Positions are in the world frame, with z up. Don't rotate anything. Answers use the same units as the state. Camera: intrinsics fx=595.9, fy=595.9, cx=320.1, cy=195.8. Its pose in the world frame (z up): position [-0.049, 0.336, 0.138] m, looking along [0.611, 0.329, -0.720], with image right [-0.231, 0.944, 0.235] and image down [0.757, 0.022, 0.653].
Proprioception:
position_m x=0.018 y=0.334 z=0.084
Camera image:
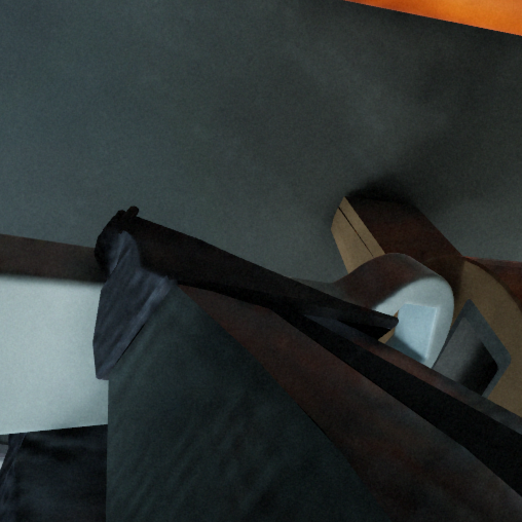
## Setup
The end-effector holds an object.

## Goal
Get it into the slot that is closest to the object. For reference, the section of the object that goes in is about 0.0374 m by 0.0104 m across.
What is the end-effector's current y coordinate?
0.334
